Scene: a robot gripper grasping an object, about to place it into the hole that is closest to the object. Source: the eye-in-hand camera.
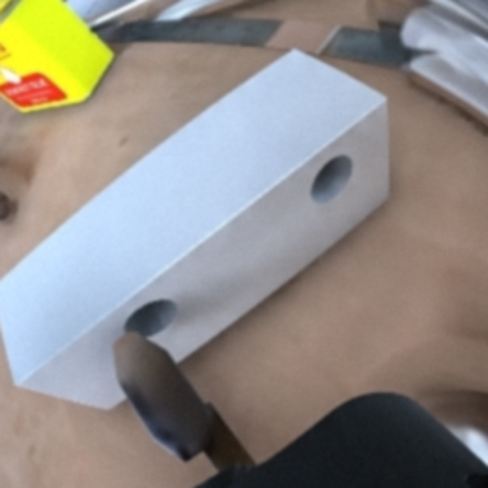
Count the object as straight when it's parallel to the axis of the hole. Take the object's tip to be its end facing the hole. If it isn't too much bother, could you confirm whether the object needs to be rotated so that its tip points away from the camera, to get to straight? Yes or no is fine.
Yes
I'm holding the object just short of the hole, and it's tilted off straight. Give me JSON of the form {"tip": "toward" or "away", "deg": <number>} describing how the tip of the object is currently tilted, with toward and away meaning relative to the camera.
{"tip": "toward", "deg": 11}
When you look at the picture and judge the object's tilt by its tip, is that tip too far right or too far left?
The tip is too far left.
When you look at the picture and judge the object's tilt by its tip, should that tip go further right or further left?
The tip should go further right.
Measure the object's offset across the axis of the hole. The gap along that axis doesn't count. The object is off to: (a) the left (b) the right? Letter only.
a
